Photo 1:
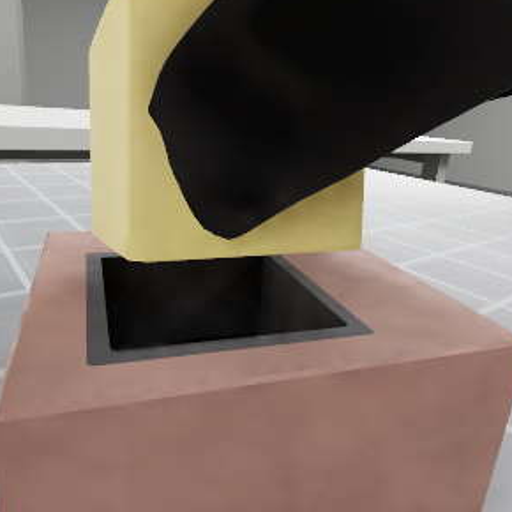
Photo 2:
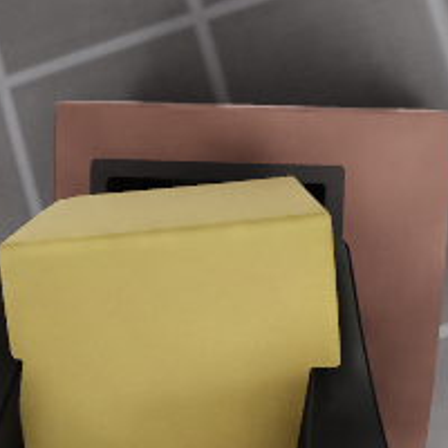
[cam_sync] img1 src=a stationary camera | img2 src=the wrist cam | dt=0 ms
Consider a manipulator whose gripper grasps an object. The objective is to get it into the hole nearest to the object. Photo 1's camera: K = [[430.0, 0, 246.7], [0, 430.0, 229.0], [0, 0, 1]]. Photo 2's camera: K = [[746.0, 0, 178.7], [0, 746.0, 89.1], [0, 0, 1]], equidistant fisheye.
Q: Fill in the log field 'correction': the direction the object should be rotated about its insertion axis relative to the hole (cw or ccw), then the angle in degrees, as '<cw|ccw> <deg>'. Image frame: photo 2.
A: cw 6

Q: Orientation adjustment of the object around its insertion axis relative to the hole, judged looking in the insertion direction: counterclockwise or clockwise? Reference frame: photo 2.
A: clockwise

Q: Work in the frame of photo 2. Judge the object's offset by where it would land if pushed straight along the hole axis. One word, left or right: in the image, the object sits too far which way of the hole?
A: left

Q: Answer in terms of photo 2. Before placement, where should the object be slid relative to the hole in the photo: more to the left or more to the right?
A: It should be slid more to the right.

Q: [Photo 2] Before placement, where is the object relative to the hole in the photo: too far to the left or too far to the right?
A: It's too far to the left.

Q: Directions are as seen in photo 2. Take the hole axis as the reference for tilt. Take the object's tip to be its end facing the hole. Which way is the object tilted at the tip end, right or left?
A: Left

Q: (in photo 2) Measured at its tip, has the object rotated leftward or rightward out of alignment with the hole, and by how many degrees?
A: Leftward, 12°
